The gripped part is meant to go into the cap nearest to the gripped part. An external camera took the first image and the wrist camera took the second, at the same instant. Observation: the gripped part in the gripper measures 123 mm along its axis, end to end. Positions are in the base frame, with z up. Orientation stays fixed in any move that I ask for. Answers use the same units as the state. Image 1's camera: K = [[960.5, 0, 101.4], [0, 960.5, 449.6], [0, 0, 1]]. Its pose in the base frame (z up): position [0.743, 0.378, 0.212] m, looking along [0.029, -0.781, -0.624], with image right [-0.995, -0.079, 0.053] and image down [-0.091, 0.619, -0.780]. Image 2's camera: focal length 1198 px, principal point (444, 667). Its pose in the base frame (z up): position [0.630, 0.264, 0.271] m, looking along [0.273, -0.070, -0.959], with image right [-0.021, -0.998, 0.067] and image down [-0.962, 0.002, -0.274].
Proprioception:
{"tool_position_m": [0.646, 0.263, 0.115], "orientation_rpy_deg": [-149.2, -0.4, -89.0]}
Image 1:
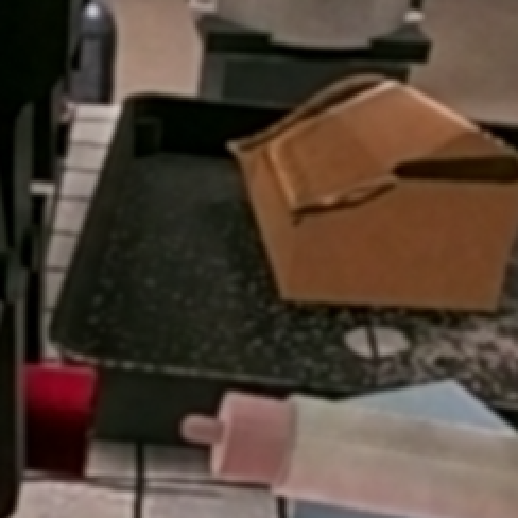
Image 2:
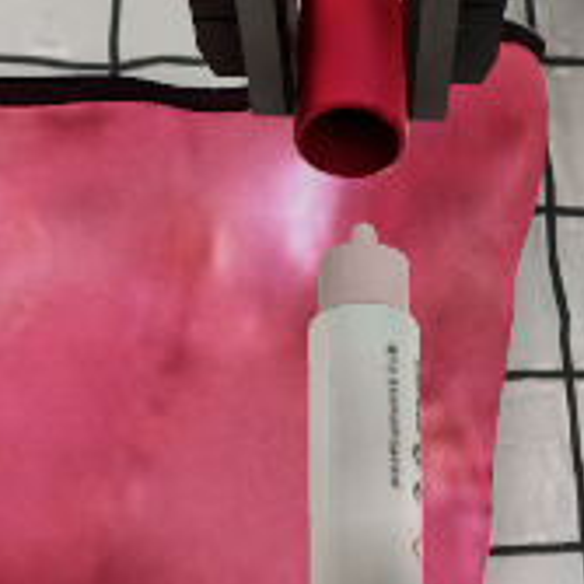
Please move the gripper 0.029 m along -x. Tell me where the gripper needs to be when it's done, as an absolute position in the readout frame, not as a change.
[0.617, 0.263, 0.115]
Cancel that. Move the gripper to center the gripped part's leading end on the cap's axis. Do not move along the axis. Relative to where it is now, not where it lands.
[0.000, 0.002, 0.000]
